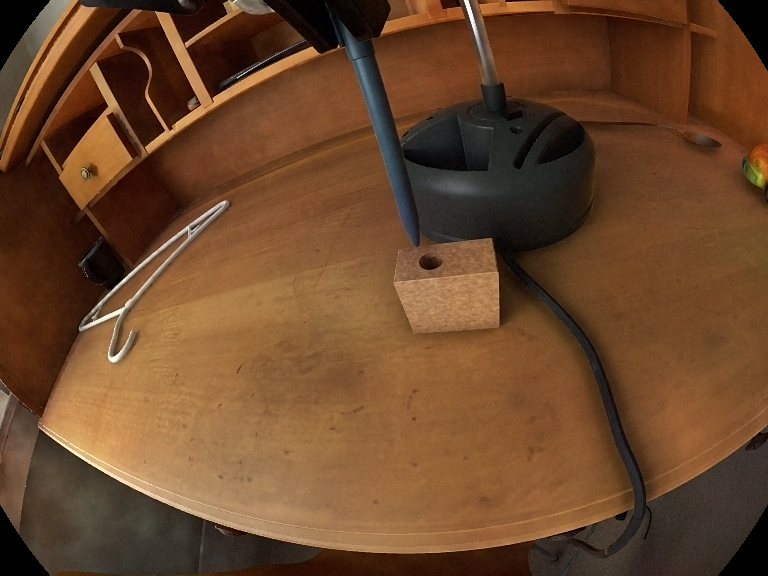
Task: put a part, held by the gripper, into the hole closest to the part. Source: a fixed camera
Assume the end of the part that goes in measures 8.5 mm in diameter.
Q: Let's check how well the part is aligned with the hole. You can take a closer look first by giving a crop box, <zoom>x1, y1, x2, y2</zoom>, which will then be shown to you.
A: <zoom>360, 180, 460, 280</zoom>
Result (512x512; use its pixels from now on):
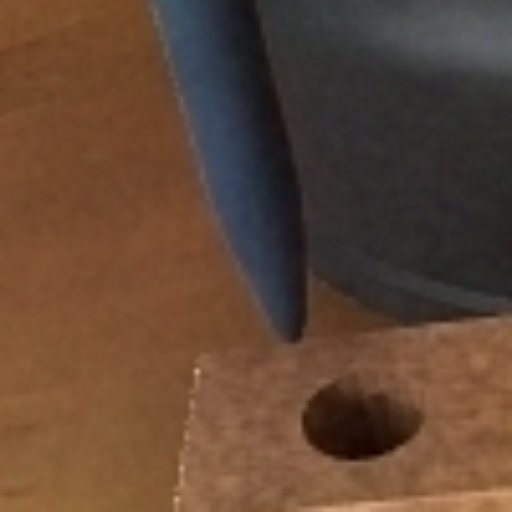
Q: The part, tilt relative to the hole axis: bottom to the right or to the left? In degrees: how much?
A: 2° left
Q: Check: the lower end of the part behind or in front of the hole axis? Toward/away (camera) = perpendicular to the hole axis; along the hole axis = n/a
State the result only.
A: behind
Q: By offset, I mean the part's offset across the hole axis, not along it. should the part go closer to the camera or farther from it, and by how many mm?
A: closer to the camera, 10.0 mm
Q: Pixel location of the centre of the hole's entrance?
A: (364, 413)
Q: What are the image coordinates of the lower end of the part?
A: (293, 339)
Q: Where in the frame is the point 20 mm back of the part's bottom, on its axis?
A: (250, 172)
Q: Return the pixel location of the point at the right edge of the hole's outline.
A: (427, 396)
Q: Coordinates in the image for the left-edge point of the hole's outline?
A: (302, 431)
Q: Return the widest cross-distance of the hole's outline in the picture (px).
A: 130
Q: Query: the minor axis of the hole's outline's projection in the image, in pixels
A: 87
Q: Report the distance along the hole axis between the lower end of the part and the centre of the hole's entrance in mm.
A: 2.9 mm
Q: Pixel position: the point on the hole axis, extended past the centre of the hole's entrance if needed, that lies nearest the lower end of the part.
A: (358, 391)
